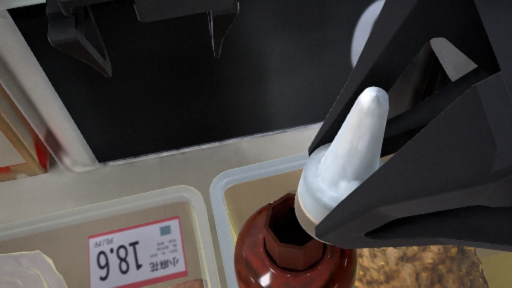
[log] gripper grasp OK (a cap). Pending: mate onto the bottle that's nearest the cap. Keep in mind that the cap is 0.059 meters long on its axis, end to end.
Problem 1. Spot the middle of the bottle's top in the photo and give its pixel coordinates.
x=295, y=220
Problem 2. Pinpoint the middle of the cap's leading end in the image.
x=334, y=208
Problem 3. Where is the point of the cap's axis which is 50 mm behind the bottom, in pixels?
x=368, y=116
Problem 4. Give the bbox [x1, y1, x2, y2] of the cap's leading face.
[294, 173, 375, 246]
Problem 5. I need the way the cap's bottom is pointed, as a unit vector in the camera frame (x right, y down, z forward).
[-0.05, 0.58, 0.81]
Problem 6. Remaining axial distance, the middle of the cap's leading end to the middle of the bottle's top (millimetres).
4.9 mm
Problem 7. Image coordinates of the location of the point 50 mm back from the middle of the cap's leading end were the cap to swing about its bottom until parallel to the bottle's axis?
x=347, y=118
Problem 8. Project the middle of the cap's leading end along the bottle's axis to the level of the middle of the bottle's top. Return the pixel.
x=333, y=214
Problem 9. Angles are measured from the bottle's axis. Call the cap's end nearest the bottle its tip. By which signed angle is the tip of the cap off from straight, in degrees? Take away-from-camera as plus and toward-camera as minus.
-2°
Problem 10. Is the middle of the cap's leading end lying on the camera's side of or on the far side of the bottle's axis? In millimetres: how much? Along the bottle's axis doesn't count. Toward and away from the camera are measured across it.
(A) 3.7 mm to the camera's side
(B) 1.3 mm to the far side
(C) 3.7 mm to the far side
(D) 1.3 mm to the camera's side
C
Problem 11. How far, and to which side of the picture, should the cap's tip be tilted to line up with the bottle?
6° to the right
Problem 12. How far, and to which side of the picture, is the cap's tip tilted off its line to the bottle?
6° to the left
